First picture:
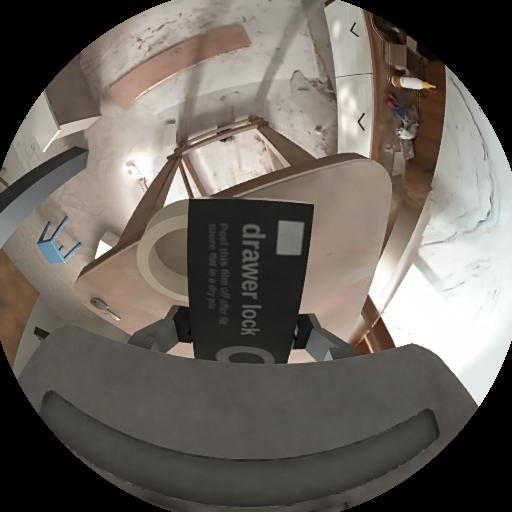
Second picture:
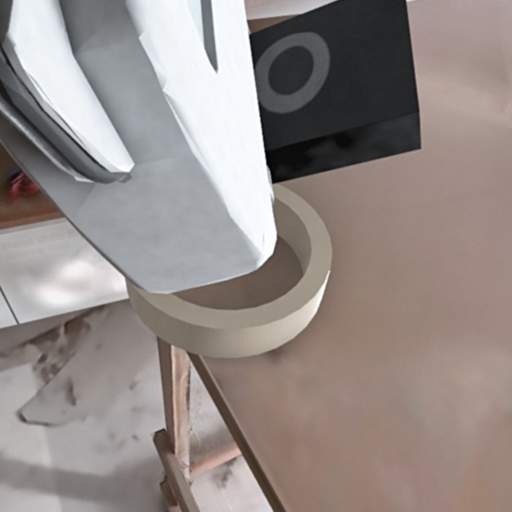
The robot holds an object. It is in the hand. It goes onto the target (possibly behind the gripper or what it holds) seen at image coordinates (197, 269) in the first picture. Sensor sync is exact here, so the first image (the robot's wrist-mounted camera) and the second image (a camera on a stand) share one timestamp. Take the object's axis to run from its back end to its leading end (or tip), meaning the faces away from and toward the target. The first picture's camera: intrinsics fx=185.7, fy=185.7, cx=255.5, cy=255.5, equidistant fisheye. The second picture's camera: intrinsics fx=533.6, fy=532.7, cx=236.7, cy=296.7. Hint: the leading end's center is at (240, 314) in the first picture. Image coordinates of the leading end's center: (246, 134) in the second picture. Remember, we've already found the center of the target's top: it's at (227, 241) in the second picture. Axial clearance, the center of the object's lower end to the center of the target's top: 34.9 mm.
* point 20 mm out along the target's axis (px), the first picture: (196, 291)
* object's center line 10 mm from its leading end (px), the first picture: (239, 324)
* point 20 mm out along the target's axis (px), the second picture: (229, 207)
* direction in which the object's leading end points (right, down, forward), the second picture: [0.32, 0.40, 0.86]
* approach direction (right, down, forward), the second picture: [-0.05, 0.60, 0.80]
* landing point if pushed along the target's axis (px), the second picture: (241, 197)
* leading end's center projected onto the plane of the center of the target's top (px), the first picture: (234, 274)

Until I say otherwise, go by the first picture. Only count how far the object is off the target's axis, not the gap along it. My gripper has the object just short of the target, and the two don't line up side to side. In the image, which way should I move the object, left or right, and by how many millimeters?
Left, 28.2 mm

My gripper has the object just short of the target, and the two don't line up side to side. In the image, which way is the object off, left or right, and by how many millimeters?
Right, 28.2 mm

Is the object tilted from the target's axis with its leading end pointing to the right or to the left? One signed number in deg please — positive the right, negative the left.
+10

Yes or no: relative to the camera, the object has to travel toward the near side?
Yes

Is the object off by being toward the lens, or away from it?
Away from the lens, 8.0 mm.

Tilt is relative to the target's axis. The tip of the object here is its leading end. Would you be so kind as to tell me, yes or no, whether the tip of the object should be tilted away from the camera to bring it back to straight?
No
